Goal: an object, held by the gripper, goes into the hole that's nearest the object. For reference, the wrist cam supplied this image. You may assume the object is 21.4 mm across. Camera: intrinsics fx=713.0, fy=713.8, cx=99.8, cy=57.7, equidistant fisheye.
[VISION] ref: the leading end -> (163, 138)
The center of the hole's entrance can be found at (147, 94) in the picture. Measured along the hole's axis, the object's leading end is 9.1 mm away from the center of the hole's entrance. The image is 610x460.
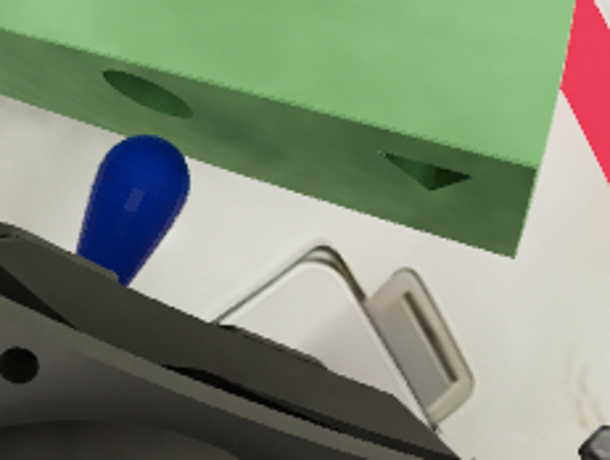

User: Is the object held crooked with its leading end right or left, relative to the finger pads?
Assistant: left

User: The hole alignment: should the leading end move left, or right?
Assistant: left

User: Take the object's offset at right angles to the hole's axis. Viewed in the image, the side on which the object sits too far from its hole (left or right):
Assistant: Right

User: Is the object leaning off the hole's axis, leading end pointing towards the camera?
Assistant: yes

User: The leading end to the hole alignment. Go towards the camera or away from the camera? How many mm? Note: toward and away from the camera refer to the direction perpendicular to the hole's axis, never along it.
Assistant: Hard to tell from this view: somewhere between 2.0 mm towards and 9.0 mm away. A closer look or another angle would help.
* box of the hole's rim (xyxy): [102, 69, 193, 118]
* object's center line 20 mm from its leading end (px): (126, 218)
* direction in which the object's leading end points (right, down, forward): [0.41, -0.91, 0.02]
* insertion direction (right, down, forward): [0.43, -0.86, 0.26]
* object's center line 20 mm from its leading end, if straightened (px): (125, 219)
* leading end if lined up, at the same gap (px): (131, 129)
